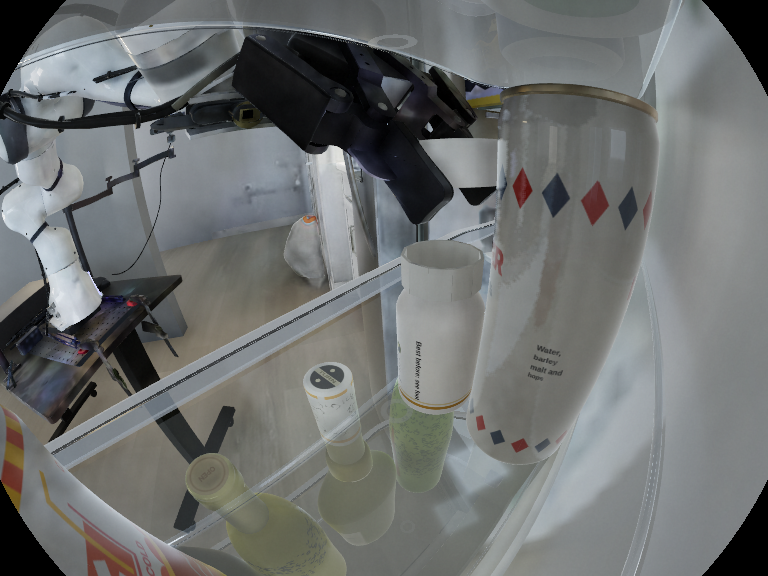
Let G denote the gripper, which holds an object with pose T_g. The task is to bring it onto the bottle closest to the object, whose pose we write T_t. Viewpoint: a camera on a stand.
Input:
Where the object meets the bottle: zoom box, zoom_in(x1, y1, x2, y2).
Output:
zoom_in(340, 70, 550, 280)
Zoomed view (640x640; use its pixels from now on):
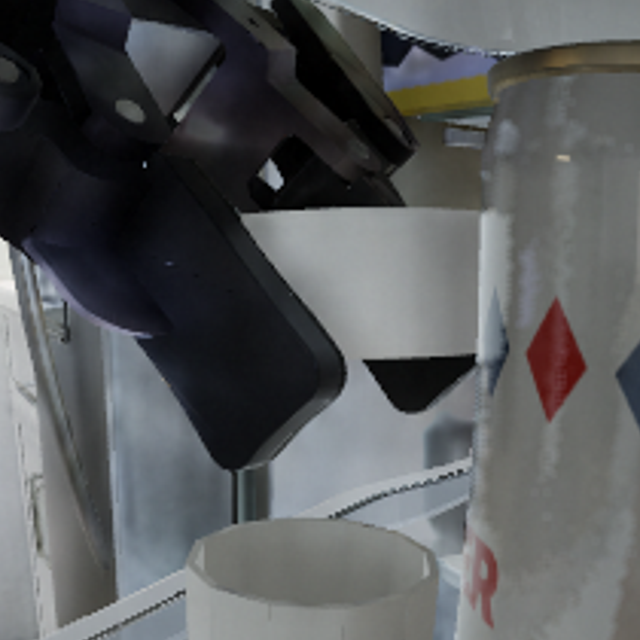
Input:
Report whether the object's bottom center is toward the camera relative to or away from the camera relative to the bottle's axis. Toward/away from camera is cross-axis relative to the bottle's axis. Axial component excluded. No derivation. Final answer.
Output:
Away
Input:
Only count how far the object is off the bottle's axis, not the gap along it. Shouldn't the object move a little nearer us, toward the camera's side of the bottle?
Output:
Yes
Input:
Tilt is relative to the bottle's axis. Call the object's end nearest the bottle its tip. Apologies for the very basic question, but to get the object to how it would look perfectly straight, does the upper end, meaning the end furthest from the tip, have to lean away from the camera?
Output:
No
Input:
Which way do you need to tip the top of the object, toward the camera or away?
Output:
toward
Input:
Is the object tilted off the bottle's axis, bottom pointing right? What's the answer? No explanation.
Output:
Yes
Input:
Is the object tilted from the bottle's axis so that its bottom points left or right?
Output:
Right
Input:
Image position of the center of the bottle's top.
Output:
x=313, y=555
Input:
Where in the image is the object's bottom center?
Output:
x=355, y=341
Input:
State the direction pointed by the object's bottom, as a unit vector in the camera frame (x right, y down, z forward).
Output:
[0.09, 0.90, 0.43]
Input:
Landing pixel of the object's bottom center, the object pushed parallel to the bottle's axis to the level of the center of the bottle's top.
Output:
x=349, y=542
